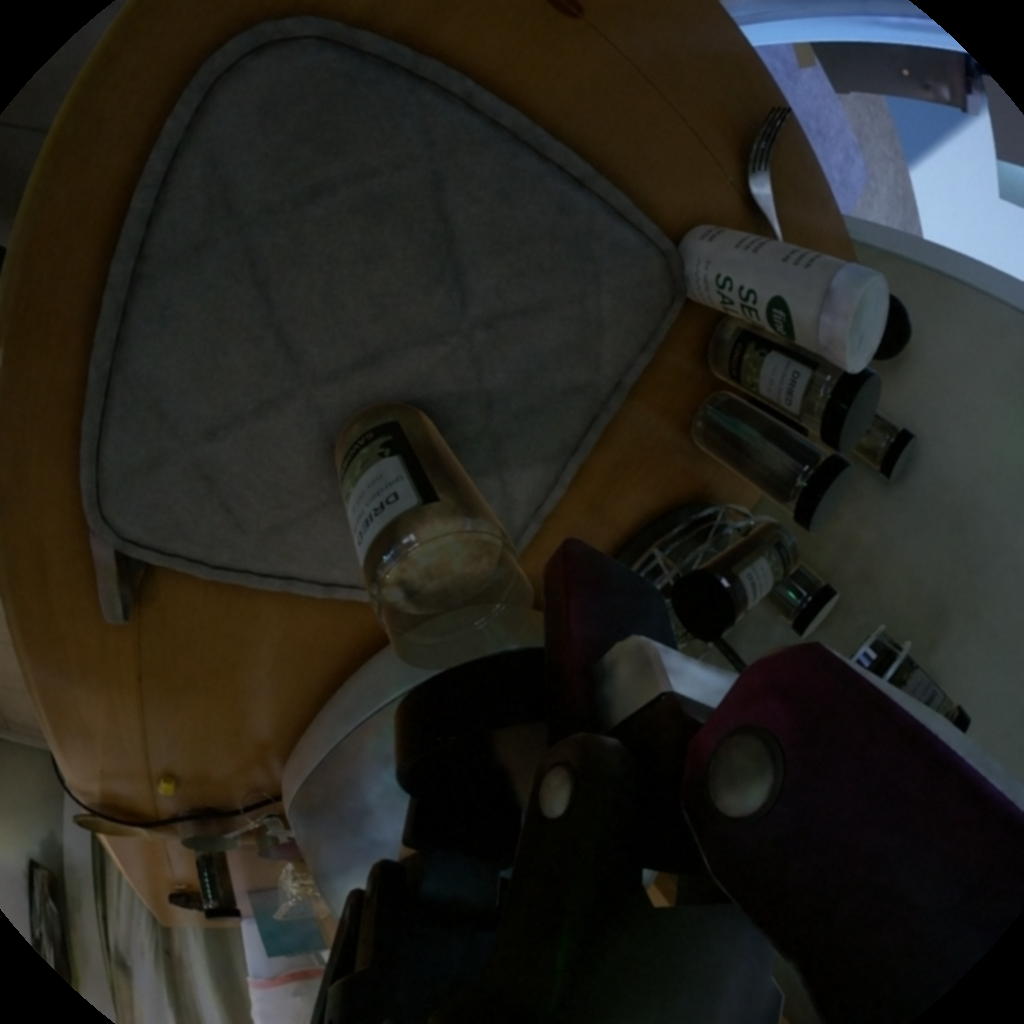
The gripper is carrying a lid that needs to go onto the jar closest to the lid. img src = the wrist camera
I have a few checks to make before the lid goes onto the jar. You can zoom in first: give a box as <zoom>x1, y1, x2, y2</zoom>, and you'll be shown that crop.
<zoom>310, 470, 760, 920</zoom>
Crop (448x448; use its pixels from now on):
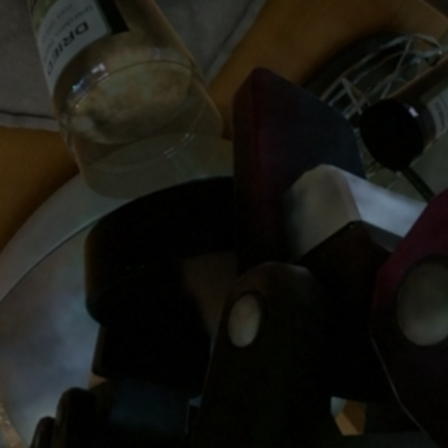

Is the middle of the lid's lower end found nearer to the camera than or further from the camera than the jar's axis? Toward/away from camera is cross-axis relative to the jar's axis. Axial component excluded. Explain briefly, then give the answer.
Leading end at (208, 247), jar at (154, 152)
Gap along the axis ≈ 31.2 mm
Pushed straight on, it lands at (145, 126)
Its miss has a component of 28.0 px nearer to the camera
Scale that way ≈ 2.71 px/mm
Offset = 28.0 / 2.71 = 10.3 mm
Final answer: Nearer

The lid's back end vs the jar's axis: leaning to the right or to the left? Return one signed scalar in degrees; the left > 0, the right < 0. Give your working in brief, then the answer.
Leading end at (208, 247)
10 mm back along its center line: (218, 298)
If it were straight, that would be at (235, 294)
The difference has a component of 16.7 px to the left
At about 6.07 px/mm, that's 16.7 / 6.07 = 2.8 mm
Its back end leans asin(2.8 / 10) = 16° that way, so its leading end points to the right
Final answer: +16

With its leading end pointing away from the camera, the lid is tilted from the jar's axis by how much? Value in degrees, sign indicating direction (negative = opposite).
+5

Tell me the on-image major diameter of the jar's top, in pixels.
152 px

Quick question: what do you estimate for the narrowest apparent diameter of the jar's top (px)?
90 px

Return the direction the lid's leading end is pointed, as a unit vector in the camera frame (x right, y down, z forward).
[-0.15, -0.60, 0.79]

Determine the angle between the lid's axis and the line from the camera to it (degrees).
64°
